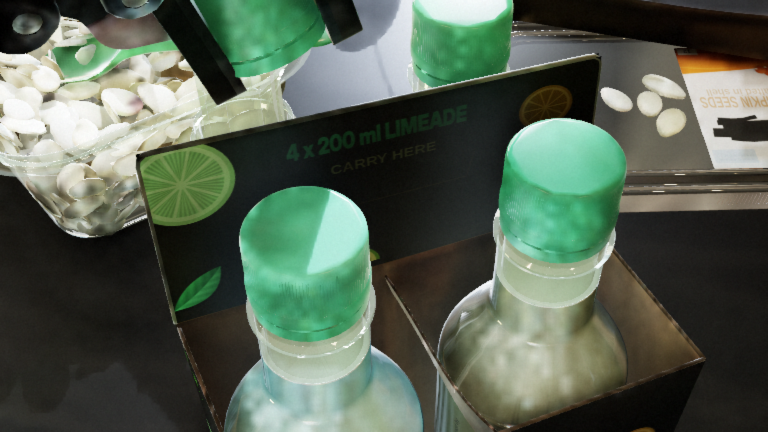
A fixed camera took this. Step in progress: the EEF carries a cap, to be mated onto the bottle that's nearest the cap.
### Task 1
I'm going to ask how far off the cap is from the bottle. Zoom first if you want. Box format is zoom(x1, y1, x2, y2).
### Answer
zoom(160, 0, 460, 300)
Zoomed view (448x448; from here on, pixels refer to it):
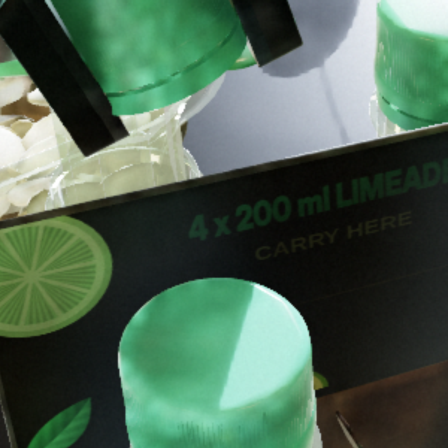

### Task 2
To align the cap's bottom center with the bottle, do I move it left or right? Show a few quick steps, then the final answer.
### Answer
Bottom at [171, 68], bottle at [113, 106]
Gap along the axis ≈ 9.7 mm
Pushed straight on, it lands at [177, 120]
Its miss has a component of 61.7 px right
Scale that way ≈ 6.6 px/mm
Offset = 61.7 / 6.6 = 9.3 mm
Final answer: Left

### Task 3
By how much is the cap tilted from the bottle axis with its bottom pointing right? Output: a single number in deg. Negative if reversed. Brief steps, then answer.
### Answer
Bottom at [171, 68]
10 mm back along its center line: [141, 9]
If it were straight, that would be at [164, 10]
The difference has a component of 22.5 px left
At about 7.07 px/mm, that's 22.5 / 7.07 = 3.2 mm
Its back end leans asin(3.2 / 10) = 19° that way, so its bottom points right
Final answer: 19

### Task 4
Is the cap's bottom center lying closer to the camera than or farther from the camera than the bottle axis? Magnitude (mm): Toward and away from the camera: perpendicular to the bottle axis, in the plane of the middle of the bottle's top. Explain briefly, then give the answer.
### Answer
Bottom at [171, 68], bottle at [113, 106]
Gap along the axis ≈ 9.7 mm
Pushed straight on, it lands at [177, 120]
Its miss has a component of 21.1 px closer to the camera
Scale that way ≈ 4.11 px/mm
Offset = 21.1 / 4.11 = 5.1 mm
Final answer: 5.1 mm closer

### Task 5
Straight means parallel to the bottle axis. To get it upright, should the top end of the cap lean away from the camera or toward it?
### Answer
toward

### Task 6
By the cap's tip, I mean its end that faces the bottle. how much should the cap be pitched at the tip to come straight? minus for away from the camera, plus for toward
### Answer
-13°
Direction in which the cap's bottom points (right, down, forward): [0.36, 0.75, 0.56]
